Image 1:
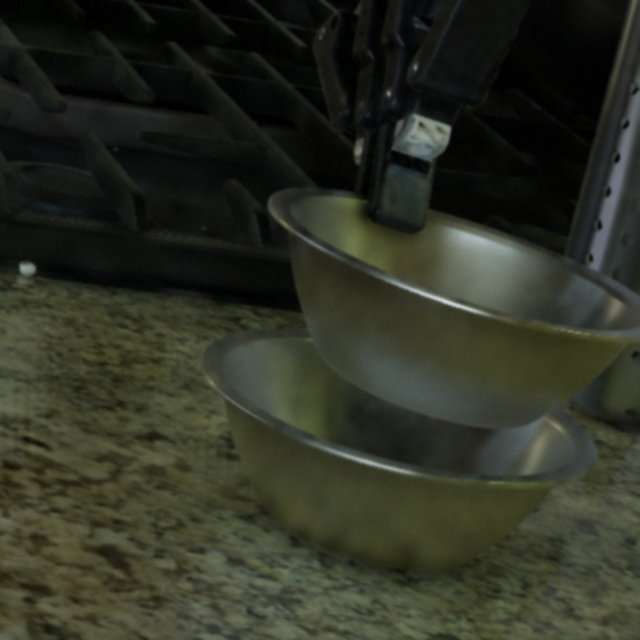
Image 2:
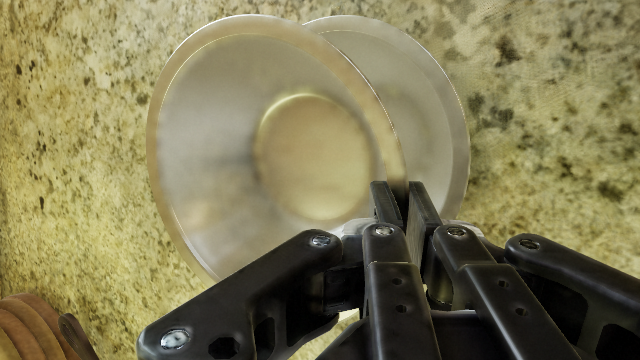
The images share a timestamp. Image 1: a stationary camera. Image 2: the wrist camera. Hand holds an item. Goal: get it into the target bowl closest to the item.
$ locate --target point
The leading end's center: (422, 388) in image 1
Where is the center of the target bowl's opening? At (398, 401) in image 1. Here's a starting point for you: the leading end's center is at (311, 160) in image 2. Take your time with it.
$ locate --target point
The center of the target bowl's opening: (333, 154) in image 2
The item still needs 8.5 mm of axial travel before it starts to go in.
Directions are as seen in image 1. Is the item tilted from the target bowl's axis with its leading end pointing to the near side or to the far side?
Near side
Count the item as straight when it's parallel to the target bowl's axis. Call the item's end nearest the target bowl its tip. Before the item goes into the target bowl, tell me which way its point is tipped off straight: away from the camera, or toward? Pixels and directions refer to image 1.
Toward
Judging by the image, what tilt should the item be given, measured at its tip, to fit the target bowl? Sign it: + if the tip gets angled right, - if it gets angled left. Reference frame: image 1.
4°
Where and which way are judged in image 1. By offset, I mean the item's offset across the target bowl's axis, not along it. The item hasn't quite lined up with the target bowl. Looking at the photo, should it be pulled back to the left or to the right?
It should be pulled back to the left.
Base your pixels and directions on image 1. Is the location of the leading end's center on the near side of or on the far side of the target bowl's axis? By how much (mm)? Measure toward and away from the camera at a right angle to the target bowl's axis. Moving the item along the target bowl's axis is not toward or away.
6 mm to the near side
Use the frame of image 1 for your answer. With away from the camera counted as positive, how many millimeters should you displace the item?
6 mm
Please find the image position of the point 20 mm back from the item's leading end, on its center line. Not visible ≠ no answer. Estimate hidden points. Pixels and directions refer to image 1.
(440, 335)
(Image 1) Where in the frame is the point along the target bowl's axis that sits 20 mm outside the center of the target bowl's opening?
(411, 348)
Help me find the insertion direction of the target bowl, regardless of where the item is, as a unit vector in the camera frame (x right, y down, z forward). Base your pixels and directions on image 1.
[-0.19, 0.95, 0.24]
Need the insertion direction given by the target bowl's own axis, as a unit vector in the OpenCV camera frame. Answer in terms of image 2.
[0.51, -0.17, 0.84]
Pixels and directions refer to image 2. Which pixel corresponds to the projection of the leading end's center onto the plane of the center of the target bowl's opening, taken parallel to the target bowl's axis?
(320, 158)
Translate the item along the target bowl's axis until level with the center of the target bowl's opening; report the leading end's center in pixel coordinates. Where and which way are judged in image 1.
(417, 411)
